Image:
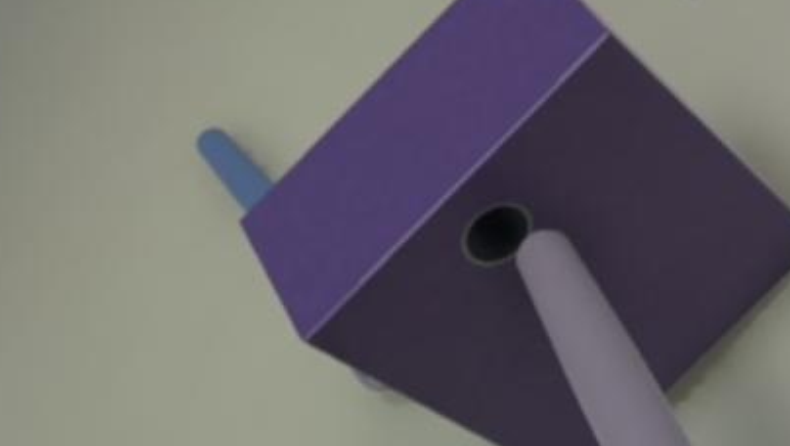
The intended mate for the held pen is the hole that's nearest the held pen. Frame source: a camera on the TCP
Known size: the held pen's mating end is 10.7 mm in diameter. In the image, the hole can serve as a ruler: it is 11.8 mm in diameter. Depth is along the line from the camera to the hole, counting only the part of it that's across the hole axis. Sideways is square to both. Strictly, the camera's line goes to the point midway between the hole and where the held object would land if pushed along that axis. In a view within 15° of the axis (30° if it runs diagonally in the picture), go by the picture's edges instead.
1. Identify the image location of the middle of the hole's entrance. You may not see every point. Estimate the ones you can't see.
(497, 234)
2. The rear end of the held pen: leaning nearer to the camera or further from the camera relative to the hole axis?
Nearer
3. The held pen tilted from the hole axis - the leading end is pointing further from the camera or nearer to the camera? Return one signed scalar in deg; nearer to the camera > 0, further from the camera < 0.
-9
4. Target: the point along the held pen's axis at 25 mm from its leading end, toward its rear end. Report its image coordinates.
(585, 331)
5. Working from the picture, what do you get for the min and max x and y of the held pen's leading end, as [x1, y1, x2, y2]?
[514, 225, 567, 271]
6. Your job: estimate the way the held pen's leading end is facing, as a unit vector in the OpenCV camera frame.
[-0.37, -0.55, 0.75]
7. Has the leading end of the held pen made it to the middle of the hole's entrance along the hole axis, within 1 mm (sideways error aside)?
No
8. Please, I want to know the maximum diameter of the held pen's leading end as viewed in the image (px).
55
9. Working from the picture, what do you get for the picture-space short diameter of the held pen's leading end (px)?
44
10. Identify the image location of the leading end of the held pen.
(541, 248)
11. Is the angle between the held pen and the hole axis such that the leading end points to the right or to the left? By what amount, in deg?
5° right
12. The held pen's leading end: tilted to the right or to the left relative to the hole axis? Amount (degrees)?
5° right
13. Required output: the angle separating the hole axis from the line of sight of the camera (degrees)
44
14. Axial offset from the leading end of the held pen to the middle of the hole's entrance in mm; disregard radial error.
7.6 mm
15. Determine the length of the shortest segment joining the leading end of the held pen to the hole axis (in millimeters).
4.8
